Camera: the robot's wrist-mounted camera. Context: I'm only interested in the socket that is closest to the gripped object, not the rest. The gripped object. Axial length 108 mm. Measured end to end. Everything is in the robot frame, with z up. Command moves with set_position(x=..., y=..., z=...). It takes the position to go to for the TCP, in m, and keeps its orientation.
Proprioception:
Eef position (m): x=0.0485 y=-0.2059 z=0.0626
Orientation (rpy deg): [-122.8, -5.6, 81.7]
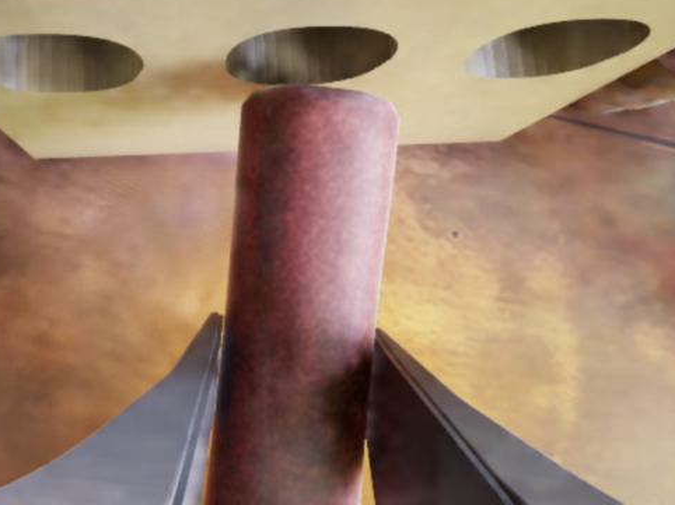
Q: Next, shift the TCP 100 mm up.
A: set_position(x=0.0485, y=-0.2059, z=0.1626)
